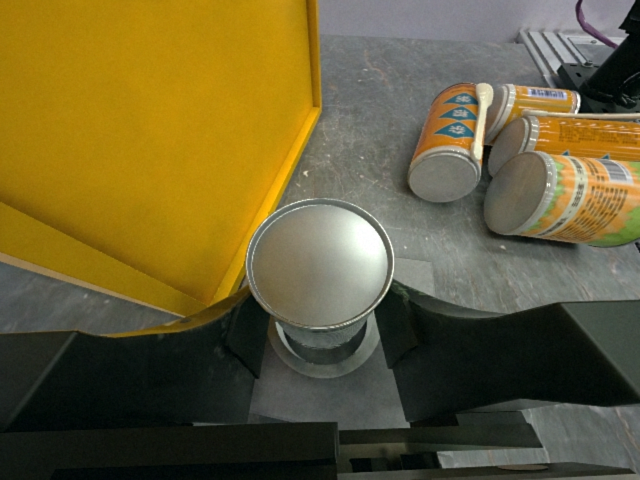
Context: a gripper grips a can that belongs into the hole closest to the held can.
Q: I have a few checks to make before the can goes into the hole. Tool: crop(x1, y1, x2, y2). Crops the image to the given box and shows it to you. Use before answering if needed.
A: crop(210, 210, 400, 400)
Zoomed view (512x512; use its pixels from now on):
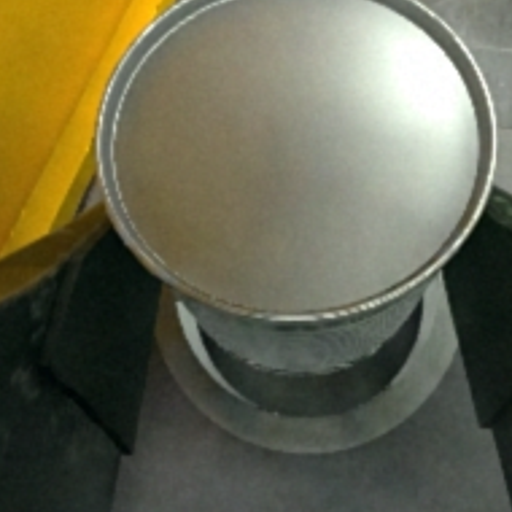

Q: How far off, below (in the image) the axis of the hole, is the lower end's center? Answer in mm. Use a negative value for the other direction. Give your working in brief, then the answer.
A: Lower end at x=300, y=235, hole at x=306, y=265
Gap along the axis ≈ 8.0 mm
Pushed straight in, it lands at x=301, y=243
Its miss has a component of 22.0 px up in the image
Scale that way ≈ 3.71 px/mm
Offset = 22.0 / 3.71 = 5.9 mm
Answer: -5.9

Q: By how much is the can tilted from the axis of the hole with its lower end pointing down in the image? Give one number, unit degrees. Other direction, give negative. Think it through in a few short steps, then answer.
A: Lower end at x=300, y=235
50 mm back along its center line: x=296, y=150
If it were straight, that would be at x=293, y=160
The difference has a component of 10.6 px up in the image
At about 4.88 px/mm, that's 10.6 / 4.88 = 2.2 mm
Its top leans asin(2.2 / 50) = 3° that way, so its lower end points down in the image
Answer: 3

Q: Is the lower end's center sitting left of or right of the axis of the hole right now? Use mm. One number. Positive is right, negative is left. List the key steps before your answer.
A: Lower end at x=300, y=235, hole at x=306, y=265
Gap along the axis ≈ 8.0 mm
Pushed straight in, it lands at x=301, y=243
Its miss has a component of 4.4 px left
Scale that way ≈ 3.66 px/mm
Offset = 4.4 / 3.66 = 1.2 mm
Answer: -1.2

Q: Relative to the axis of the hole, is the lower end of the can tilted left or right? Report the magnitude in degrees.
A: left, 1°

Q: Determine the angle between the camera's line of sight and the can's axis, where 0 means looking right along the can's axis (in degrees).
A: 18°
